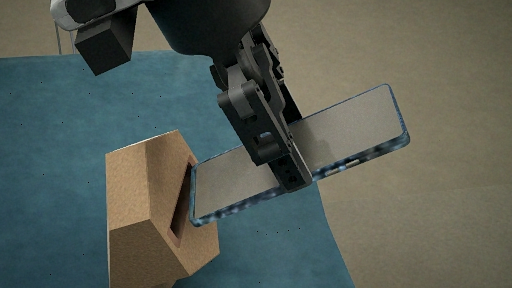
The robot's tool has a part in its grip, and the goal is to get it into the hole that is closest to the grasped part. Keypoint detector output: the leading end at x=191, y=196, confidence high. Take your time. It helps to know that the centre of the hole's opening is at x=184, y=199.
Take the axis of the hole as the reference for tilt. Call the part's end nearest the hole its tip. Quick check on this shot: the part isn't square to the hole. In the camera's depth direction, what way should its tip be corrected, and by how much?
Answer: Away from the camera, 7°
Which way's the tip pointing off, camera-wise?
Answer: Toward the camera.
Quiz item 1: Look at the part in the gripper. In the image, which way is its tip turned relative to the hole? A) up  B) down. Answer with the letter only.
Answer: B
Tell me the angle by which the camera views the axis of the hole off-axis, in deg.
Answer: 64
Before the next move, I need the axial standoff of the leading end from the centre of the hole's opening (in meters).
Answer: 0.0068
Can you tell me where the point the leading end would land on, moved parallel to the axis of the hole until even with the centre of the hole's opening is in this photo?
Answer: x=183, y=199
